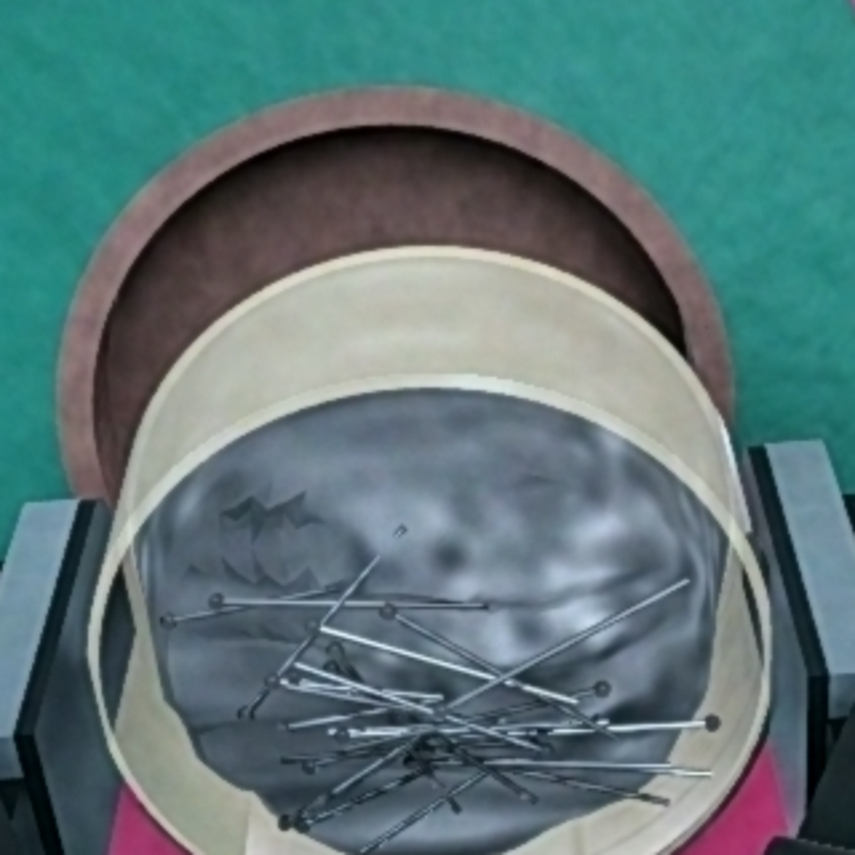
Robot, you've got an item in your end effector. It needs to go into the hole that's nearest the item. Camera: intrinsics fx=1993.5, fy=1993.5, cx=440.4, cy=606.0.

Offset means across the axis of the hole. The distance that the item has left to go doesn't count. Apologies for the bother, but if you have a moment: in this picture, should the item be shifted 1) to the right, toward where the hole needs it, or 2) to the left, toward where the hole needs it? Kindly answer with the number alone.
2
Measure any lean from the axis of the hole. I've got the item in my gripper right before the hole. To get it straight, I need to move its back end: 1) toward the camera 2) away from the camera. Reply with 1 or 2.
1
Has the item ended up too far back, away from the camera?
Yes
